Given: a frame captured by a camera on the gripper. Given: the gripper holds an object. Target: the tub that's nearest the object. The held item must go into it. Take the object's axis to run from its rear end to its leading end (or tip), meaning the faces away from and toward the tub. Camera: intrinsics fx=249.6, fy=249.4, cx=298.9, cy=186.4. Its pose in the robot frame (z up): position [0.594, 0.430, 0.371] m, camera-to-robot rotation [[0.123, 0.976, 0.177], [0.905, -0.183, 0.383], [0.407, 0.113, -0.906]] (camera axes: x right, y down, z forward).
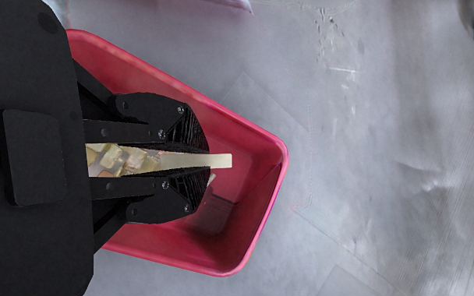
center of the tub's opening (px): [163, 171]
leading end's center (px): [197, 161]
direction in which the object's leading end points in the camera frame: [-0.42, -0.08, 0.91]

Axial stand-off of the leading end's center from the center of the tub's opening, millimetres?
Can't tell exactly when looking along the axis: roughly 0 to 22 mm. A side view would help.
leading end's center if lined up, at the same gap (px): [163, 172]
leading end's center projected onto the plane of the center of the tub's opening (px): [197, 161]

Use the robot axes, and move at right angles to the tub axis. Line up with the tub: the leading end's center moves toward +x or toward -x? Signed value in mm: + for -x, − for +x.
-4.4

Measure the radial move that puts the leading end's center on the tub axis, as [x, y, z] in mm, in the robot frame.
[4.4, -25.3, 0.0]

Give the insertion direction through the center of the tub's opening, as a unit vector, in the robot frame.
[0.00, 0.00, -1.00]

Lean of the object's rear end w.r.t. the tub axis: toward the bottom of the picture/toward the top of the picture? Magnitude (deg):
Hard to tell from this view: probably between 7° up and 26° down. I'd look again from closer, or from another side.

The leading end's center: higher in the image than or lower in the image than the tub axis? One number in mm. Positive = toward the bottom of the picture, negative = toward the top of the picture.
-7.8

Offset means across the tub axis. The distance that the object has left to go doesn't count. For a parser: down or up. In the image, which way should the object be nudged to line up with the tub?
down

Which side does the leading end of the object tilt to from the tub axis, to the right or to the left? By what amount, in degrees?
Hard to tell from this view: probably between 15° left and 19° right. I'd look again from closer, or from another side.
